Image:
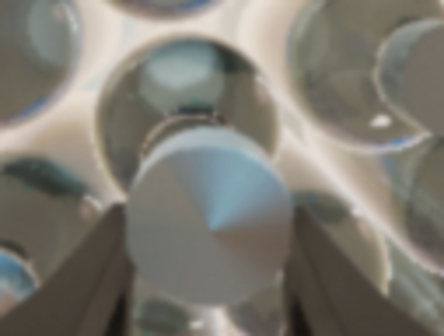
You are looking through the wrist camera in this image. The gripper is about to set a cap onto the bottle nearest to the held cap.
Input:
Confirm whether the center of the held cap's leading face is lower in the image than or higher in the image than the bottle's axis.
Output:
higher
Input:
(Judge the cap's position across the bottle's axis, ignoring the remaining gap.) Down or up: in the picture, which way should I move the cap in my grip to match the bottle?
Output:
down
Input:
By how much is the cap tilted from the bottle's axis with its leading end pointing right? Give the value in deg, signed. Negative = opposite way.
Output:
3
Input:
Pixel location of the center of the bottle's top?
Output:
[192, 174]
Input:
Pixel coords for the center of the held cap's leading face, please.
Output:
[209, 201]
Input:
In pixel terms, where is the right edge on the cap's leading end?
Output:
[284, 200]
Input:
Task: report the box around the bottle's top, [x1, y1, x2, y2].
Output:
[140, 124, 244, 223]
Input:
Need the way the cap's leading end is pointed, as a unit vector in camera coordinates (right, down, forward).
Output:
[-0.03, -0.04, 1.00]
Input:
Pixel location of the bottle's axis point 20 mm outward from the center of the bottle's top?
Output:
[195, 199]
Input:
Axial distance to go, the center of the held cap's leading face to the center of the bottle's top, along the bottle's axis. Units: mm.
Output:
Hard to tell from nearly end-on: probably 23 to 39 mm. A side view would settle it.
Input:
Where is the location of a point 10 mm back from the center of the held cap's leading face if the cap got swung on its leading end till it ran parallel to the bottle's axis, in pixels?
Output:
[212, 218]
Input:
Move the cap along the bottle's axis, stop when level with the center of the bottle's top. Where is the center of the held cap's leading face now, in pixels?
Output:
[201, 160]
